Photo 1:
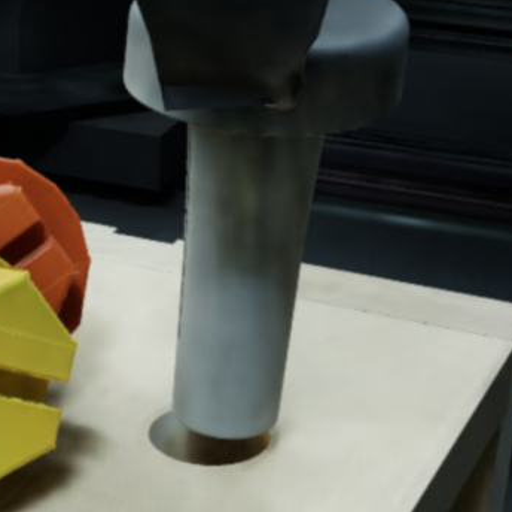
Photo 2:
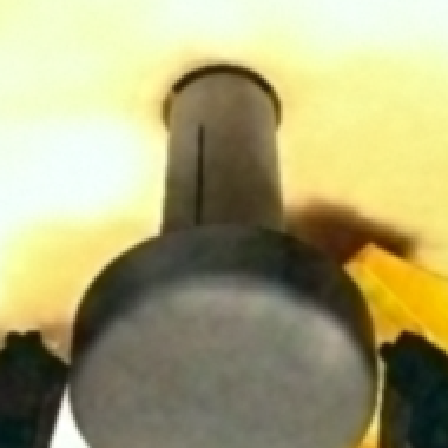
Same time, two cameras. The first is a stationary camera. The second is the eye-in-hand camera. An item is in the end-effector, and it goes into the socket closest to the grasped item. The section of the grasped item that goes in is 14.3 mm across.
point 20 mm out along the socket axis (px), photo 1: (215,299)
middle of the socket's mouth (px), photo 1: (209,433)

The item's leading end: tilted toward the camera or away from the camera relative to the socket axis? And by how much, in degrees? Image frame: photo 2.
away, 3°

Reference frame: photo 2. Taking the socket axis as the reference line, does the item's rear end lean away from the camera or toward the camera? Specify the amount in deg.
toward, 3°
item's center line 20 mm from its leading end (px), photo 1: (239,276)
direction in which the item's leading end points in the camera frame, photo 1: [-0.01, 0.85, 0.52]
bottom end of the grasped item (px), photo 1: (224,413)
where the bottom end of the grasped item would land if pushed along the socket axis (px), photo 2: (222,102)
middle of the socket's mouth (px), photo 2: (222,114)
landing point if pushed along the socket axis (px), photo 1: (223,435)

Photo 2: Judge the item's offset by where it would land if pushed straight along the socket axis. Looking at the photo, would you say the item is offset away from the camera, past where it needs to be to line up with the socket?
No

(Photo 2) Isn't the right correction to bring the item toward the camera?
No
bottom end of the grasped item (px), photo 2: (222,117)
